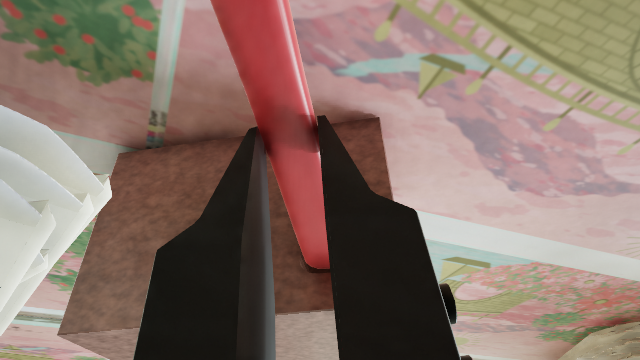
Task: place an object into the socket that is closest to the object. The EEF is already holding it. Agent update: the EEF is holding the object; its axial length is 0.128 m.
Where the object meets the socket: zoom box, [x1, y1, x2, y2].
[250, 180, 410, 340]
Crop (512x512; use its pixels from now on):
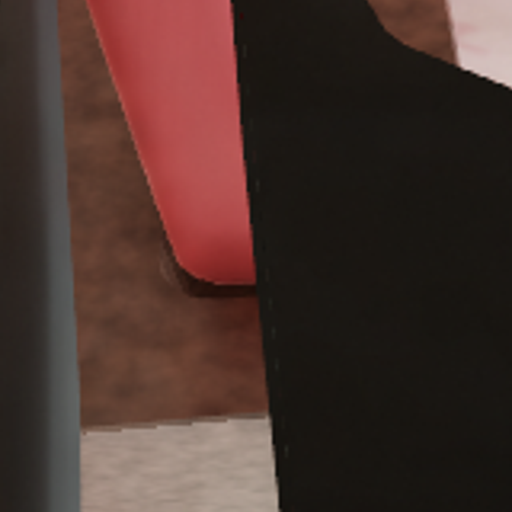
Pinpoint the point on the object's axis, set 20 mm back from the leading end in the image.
(226, 176)
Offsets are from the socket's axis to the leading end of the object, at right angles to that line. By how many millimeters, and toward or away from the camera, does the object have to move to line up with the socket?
3.8 mm away from the camera.
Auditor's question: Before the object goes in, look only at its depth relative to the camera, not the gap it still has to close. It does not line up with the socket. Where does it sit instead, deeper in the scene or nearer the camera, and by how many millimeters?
Nearer the camera, 3.8 mm
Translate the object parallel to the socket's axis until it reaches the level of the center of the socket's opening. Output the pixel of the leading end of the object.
(257, 279)
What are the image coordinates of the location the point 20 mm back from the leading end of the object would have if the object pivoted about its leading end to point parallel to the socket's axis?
(223, 177)
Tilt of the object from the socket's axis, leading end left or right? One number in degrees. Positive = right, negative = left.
-1
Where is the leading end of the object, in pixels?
(255, 273)
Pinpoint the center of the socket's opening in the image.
(252, 245)
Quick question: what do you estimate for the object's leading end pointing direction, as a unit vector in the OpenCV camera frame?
[0.15, 0.60, 0.79]
